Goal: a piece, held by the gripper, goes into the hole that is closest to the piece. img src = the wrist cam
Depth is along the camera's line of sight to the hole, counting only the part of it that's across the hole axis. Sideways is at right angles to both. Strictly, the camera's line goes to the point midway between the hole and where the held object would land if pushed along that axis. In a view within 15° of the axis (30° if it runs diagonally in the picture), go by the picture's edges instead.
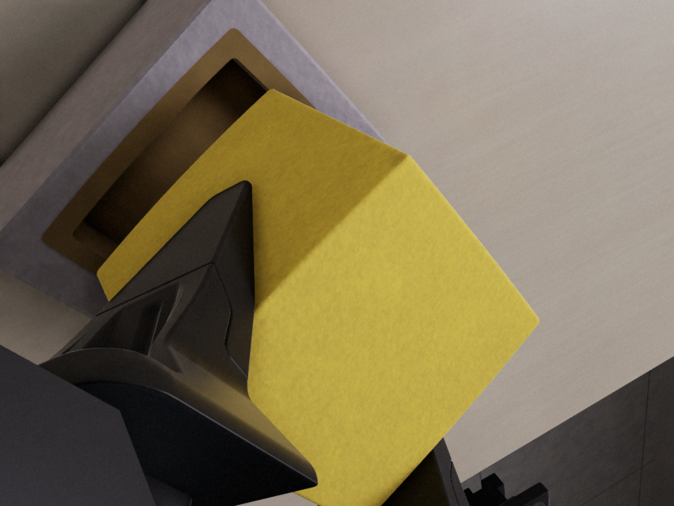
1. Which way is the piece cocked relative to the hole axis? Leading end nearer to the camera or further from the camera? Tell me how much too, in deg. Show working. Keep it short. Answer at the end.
Leading end at [263, 250]
50 mm back along its center line: [359, 344]
If it were straight, that would be at [346, 361]
The difference has a component of 5.0 px nearer to the camera
At about 3.47 px/mm, that's 5.0 / 3.47 = 1.4 mm
Its tail end leans asin(1.4 / 50) = 2° that way, so its leading end points further from the camera
Answer: further, 2°

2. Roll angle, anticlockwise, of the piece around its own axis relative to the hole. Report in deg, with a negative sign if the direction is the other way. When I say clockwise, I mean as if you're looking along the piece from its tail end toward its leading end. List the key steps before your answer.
Across its leading end, its midline runs from [183, 336] to [342, 165]
Matched to the hole, that would run from [188, 339] to [338, 161]
So it's rolled about 3° clockwise
Answer: -3

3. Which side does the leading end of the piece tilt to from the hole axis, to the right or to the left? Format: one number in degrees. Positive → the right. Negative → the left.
-5

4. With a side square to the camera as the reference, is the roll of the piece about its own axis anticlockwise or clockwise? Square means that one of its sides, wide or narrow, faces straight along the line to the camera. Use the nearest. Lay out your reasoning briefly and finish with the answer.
Across its leading end, its midline runs from [183, 336] to [342, 165]
Square to the camera, that would run from [180, 333] to [344, 168]
So it's rolled about 3° anticlockwise
Answer: anticlockwise

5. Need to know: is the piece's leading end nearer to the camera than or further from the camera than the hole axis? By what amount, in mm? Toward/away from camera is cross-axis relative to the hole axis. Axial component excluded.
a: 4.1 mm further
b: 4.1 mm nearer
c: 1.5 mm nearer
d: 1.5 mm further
a

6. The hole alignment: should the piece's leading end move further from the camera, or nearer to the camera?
nearer
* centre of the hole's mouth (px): [236, 213]
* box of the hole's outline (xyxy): [66, 50, 375, 342]
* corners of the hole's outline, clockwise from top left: [231, 50], [375, 195], [239, 342], [66, 235]
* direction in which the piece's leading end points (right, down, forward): [-0.48, -0.38, 0.79]
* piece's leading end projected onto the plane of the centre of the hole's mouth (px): [243, 223]
